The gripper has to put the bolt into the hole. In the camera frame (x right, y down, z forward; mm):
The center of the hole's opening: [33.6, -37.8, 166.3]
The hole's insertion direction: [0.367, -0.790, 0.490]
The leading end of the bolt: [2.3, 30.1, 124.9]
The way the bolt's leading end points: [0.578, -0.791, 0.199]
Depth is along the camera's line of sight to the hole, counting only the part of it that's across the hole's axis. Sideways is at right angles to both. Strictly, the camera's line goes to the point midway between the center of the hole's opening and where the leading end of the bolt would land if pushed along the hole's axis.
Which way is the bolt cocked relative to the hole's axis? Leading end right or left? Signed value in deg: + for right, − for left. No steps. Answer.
13.0
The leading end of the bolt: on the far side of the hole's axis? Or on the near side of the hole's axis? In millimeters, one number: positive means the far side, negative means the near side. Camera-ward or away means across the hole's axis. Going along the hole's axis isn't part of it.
0.6
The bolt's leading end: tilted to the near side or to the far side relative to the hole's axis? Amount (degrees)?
16.3° to the near side
